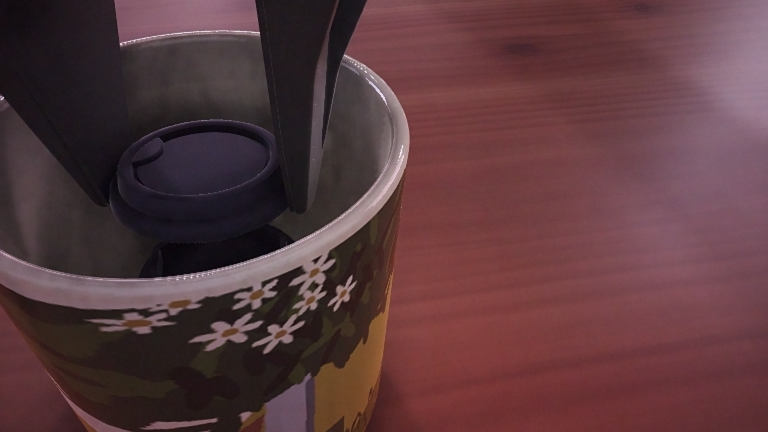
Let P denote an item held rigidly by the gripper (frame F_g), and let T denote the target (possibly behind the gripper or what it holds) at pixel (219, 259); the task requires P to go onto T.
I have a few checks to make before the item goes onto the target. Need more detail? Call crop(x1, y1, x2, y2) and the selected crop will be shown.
crop(0, 30, 340, 370)
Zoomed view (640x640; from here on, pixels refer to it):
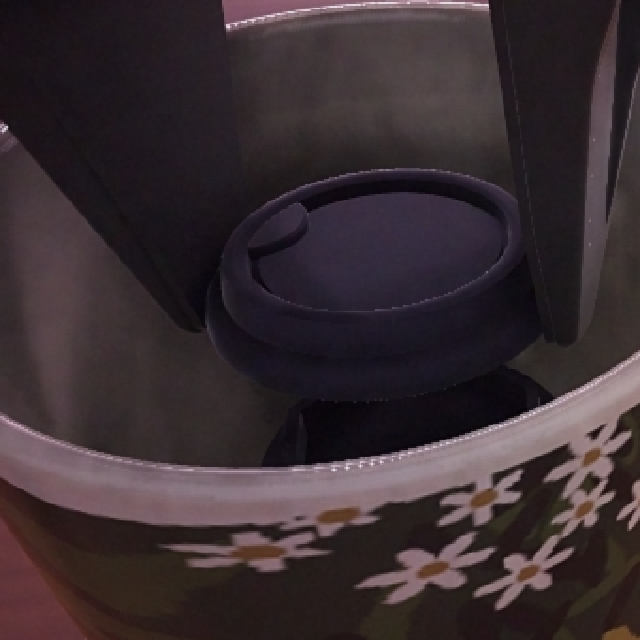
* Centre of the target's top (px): (413,432)
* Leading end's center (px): (390,297)
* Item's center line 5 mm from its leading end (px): (383,256)
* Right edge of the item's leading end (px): (559,270)
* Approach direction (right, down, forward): [-0.01, 0.76, 0.65]
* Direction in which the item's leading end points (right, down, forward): [-0.01, 0.81, 0.58]
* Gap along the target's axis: 17.3 mm
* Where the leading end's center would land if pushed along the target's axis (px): (415,416)
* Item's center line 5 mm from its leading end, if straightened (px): (382,258)

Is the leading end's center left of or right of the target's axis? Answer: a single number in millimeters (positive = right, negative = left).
+0.5

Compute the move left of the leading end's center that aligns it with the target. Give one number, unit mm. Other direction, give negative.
+0.5

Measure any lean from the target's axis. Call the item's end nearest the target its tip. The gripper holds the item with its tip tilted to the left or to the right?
The tip is tilted to the left.

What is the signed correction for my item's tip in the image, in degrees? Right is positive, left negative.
2°

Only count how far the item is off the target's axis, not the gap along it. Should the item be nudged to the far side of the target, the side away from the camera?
No

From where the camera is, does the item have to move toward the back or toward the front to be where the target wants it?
front

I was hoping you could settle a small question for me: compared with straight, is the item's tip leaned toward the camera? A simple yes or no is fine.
Yes

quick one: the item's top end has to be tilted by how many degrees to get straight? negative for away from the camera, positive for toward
+5°
